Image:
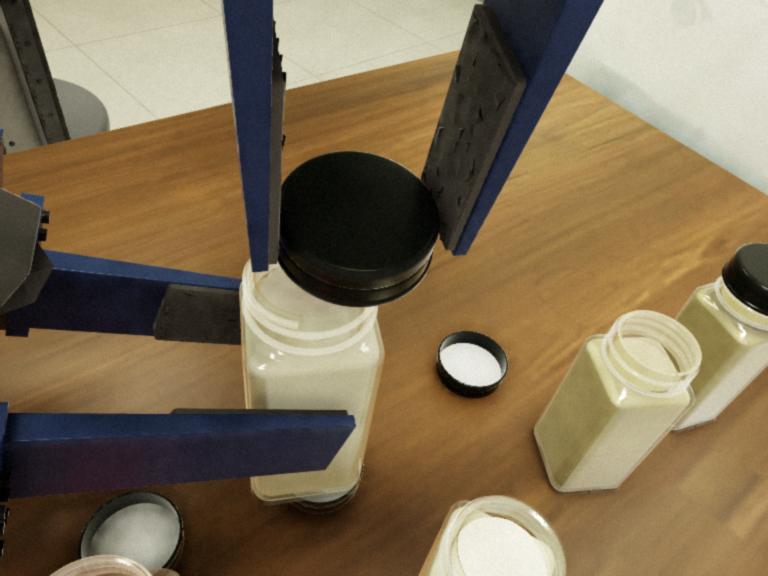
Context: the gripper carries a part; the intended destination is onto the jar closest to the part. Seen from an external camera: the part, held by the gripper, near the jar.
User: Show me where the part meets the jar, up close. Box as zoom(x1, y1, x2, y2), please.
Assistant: zoom(130, 70, 500, 440)
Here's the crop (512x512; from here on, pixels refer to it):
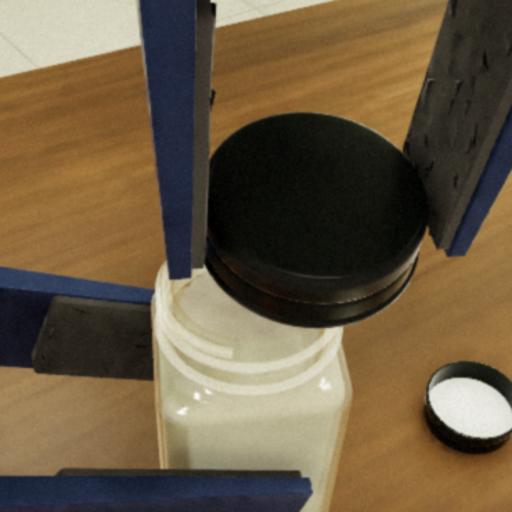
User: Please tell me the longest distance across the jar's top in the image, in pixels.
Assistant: 183 px
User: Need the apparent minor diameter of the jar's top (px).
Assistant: 127 px
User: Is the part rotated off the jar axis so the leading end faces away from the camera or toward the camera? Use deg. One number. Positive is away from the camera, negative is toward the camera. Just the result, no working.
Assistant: +10
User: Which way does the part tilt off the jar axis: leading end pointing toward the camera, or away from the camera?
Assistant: Away
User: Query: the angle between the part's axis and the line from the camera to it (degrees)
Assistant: 39°
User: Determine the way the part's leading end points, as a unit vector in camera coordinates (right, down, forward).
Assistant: [-0.16, 0.55, 0.82]
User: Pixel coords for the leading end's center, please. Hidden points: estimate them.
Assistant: (309,235)
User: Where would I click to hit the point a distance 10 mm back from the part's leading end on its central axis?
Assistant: (316,200)
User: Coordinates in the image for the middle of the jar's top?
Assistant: (252,276)
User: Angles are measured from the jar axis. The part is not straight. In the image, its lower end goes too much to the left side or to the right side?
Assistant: left
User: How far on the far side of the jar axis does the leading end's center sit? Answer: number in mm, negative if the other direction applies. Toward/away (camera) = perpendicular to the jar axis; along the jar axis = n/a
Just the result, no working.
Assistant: -0.8
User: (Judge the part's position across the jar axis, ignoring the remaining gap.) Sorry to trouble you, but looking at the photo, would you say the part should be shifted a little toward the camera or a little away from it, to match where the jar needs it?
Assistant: away
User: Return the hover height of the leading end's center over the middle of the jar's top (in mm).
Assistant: 12.8 mm
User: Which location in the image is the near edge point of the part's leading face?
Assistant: (303,329)
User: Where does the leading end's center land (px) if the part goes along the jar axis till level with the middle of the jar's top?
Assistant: (303,283)
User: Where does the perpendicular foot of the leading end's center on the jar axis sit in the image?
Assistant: (254,227)
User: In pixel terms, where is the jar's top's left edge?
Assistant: (159,269)
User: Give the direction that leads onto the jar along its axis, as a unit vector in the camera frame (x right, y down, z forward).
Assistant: [-0.12, 0.69, 0.71]
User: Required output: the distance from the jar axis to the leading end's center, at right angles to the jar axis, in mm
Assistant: 10.3 mm
